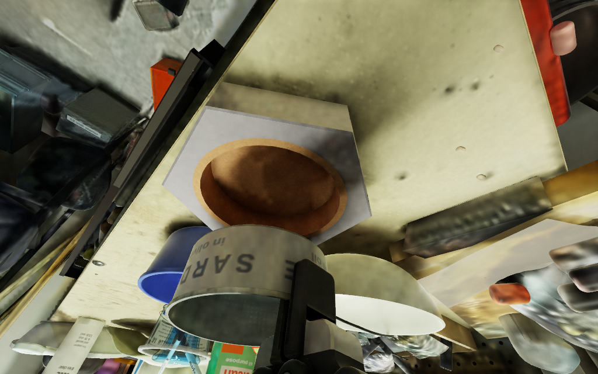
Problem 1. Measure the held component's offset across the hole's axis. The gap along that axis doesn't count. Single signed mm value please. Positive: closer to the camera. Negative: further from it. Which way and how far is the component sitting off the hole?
-29.7
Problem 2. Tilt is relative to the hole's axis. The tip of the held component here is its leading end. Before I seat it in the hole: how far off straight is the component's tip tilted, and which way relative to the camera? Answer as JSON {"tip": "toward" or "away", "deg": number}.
{"tip": "away", "deg": 3}
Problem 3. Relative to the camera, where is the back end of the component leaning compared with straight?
Toward the camera
